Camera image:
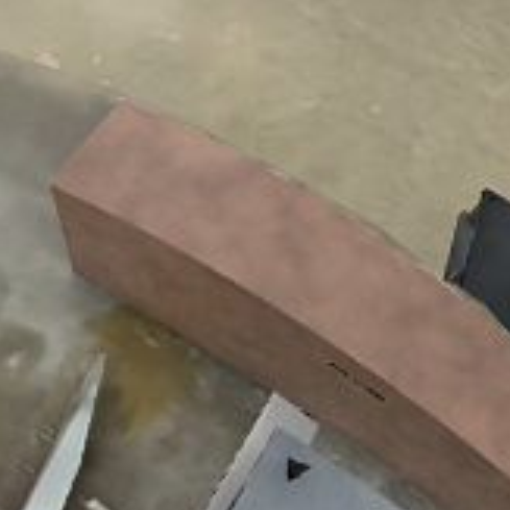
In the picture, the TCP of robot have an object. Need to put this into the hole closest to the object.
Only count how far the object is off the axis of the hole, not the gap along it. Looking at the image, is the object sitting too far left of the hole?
Yes
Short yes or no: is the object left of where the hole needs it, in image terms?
Yes
